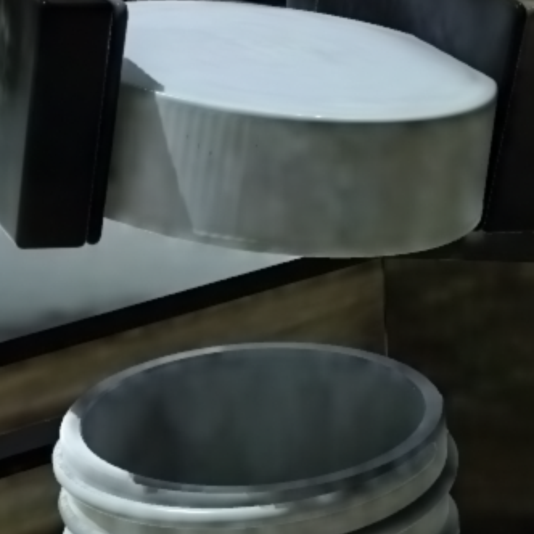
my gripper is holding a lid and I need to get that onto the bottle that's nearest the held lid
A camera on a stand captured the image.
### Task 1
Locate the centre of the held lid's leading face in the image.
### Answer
(258, 184)
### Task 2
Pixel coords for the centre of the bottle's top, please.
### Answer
(254, 413)
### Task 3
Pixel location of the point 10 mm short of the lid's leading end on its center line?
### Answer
(271, 73)
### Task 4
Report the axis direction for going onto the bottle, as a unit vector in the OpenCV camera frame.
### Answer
[0.05, 0.89, 0.45]
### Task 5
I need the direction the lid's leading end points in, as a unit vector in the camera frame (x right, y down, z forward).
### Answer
[-0.12, 0.90, 0.42]
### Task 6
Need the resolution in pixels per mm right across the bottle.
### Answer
11.1
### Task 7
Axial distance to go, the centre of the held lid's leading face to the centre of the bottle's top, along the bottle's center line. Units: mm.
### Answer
19.7 mm
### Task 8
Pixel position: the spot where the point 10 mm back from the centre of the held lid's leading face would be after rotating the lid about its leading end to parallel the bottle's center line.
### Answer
(250, 73)
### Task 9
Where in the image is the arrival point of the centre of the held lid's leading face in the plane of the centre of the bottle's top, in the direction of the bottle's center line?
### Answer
(271, 390)
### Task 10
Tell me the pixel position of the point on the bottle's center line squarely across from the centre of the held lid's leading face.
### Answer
(239, 204)
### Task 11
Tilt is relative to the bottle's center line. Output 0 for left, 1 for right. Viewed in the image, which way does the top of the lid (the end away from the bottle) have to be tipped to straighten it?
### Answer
0
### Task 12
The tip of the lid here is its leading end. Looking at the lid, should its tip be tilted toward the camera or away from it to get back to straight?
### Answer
away
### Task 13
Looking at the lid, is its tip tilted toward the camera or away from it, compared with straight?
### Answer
toward
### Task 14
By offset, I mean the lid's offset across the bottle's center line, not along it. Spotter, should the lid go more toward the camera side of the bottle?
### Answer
Yes
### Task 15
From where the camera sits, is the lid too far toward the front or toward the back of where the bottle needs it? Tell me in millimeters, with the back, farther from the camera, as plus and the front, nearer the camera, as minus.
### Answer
+5.2 mm
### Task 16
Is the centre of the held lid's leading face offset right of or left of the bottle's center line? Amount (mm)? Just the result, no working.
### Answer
right, 1.7 mm
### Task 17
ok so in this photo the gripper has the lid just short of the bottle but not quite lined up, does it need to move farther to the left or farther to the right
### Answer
farther to the left
